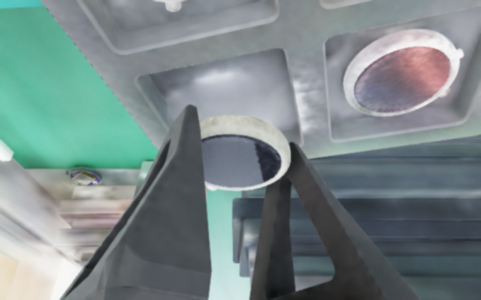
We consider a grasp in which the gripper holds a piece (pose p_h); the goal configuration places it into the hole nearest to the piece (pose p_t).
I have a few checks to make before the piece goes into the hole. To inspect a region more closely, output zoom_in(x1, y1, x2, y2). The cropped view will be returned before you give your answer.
zoom_in(70, 0, 360, 290)
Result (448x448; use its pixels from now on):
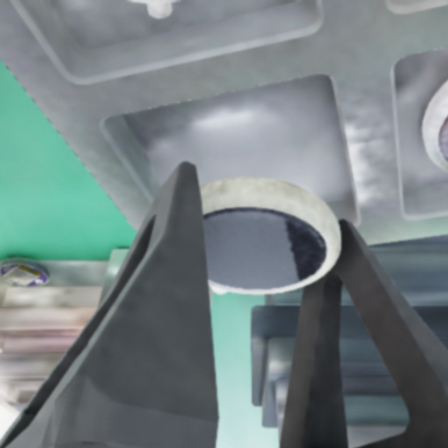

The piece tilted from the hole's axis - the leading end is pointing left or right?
right

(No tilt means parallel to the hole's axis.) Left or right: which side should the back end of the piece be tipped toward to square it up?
Right

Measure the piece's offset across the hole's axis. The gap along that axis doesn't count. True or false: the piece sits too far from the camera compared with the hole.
False

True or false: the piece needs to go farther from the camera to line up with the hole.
True
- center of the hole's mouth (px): (244, 180)
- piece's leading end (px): (253, 228)
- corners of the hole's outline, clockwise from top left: (94, 120), (332, 71), (361, 227), (186, 252)
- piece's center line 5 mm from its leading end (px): (252, 244)
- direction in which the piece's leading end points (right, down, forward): [0.04, -0.81, 0.59]
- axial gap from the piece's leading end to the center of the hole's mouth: 2.06 cm
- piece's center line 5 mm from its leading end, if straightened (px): (253, 244)
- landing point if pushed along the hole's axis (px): (254, 170)
